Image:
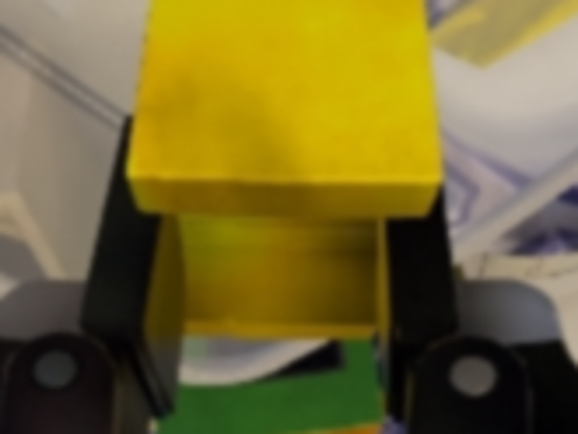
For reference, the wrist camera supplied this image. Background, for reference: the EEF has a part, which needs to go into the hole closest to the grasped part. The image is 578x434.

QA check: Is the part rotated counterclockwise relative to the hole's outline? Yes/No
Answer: No
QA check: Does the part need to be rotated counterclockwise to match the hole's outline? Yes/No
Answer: Yes
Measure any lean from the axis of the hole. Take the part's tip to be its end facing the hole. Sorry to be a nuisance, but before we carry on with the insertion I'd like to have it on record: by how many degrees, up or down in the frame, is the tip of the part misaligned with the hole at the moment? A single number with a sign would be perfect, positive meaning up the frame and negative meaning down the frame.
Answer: -12°
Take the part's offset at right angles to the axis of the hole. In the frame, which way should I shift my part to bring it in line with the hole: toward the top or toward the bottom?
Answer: bottom
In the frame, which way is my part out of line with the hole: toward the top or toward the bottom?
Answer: top
